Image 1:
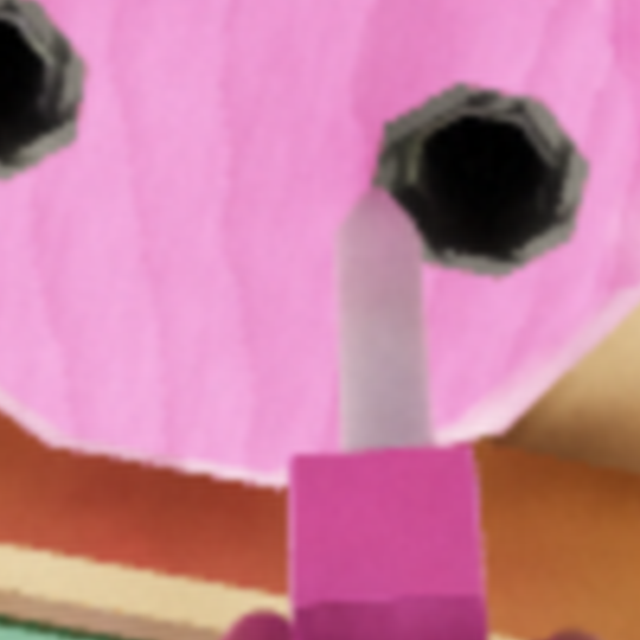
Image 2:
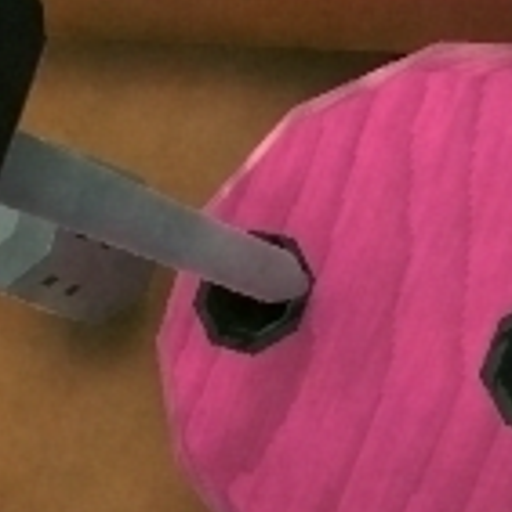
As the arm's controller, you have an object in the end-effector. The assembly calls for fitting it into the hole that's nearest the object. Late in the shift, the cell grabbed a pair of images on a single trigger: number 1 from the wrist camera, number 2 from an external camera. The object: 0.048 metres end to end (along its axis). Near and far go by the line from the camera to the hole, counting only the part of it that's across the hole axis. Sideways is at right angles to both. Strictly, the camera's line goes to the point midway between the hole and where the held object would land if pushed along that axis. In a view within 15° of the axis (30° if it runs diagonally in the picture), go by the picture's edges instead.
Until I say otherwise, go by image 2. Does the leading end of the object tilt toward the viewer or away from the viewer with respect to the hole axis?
toward

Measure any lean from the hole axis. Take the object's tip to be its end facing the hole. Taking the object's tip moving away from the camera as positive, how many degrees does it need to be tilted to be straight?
4°

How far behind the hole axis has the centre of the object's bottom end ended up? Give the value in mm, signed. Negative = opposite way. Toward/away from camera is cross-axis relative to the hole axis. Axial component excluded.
-4.5
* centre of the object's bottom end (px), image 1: (375, 201)
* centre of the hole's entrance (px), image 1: (479, 182)
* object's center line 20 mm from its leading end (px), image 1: (387, 430)
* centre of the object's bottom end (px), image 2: (299, 286)
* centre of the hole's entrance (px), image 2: (251, 292)
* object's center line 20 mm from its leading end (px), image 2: (152, 226)
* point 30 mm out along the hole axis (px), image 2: (33, 200)
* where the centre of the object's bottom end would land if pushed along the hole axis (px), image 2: (308, 290)
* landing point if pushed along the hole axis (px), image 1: (377, 183)

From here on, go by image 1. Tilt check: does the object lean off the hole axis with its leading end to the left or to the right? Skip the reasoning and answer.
left

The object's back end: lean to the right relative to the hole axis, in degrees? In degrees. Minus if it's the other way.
5
